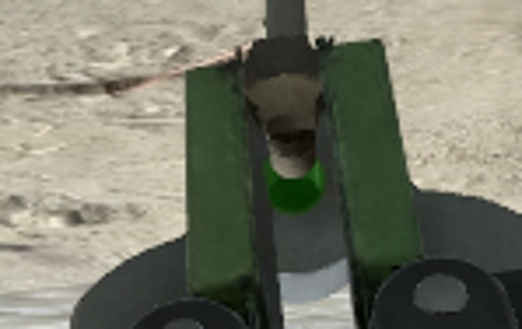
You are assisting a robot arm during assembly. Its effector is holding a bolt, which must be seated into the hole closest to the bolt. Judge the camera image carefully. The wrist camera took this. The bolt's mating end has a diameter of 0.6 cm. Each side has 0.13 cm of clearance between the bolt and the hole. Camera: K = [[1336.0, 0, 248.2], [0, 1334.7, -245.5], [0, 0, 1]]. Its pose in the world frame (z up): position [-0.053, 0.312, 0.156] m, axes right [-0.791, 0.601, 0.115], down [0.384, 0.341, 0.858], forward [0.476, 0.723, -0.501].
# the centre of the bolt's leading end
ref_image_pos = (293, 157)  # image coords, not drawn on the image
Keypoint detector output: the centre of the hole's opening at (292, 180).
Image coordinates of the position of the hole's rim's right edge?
(322, 180)

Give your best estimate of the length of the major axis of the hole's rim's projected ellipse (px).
61 px

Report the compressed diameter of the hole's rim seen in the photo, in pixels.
59 px

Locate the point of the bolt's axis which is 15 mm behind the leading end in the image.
(287, 110)

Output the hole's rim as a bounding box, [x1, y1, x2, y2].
[263, 150, 322, 211]

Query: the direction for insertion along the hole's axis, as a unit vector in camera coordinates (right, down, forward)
[0.05, 0.50, 0.87]

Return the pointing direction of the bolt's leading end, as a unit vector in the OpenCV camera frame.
[0.07, 0.62, 0.78]

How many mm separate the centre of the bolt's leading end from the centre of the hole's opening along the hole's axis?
Hard to tell from nearly end-on: about 20 to 42 mm. A look from the side would help.

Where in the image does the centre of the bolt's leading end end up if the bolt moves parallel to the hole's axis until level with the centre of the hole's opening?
(296, 196)

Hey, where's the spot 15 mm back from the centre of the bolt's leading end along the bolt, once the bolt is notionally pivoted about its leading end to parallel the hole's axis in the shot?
(291, 127)

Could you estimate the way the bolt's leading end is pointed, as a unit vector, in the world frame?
[0.55, 0.82, 0.14]

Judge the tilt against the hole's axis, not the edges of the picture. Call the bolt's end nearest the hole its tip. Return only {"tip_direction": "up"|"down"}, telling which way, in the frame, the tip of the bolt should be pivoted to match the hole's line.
{"tip_direction": "up"}

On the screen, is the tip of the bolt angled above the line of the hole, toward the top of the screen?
No

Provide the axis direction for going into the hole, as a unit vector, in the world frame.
[0.57, 0.82, 0.00]

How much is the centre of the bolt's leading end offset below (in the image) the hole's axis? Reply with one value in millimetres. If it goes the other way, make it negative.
2.3

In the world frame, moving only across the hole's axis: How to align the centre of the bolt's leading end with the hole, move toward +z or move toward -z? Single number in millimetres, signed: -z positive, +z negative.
2.3

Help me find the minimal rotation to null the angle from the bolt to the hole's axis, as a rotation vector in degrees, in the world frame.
[-7, 5, -1]

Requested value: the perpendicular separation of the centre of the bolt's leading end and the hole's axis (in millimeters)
2.3 mm
